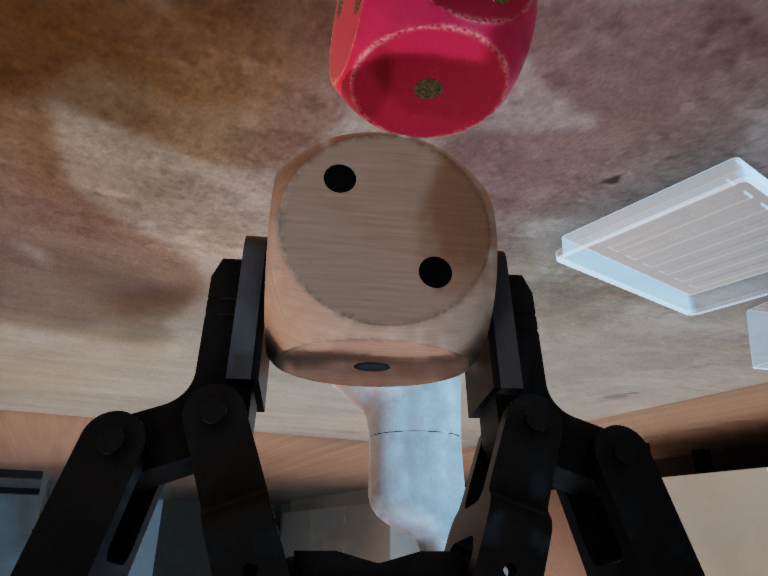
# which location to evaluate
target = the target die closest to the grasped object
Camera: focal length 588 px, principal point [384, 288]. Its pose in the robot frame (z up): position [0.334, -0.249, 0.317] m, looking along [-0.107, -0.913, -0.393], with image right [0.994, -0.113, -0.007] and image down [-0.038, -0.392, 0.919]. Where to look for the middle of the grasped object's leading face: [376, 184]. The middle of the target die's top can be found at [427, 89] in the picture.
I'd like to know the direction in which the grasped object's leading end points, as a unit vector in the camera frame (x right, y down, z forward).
[0.01, -0.93, 0.37]
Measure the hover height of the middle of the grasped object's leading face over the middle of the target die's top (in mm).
33
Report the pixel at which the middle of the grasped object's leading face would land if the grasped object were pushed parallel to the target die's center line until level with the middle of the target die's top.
[377, 86]
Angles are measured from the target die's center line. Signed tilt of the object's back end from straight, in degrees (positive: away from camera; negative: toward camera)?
+2°
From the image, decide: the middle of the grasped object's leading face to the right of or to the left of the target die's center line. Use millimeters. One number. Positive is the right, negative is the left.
-15
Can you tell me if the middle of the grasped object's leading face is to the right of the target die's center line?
No
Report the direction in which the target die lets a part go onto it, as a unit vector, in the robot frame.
[0.00, 0.00, -1.00]
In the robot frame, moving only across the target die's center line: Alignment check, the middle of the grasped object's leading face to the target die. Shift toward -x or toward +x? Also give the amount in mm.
14 mm +x
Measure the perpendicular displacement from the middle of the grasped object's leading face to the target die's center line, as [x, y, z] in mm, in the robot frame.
[14.4, -2.6, 0.0]
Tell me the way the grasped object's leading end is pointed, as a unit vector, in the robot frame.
[0.01, 0.03, -1.00]
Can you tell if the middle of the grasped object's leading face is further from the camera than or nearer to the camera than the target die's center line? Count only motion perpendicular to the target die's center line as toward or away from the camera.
Nearer
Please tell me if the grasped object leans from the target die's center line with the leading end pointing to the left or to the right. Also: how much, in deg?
0 degrees
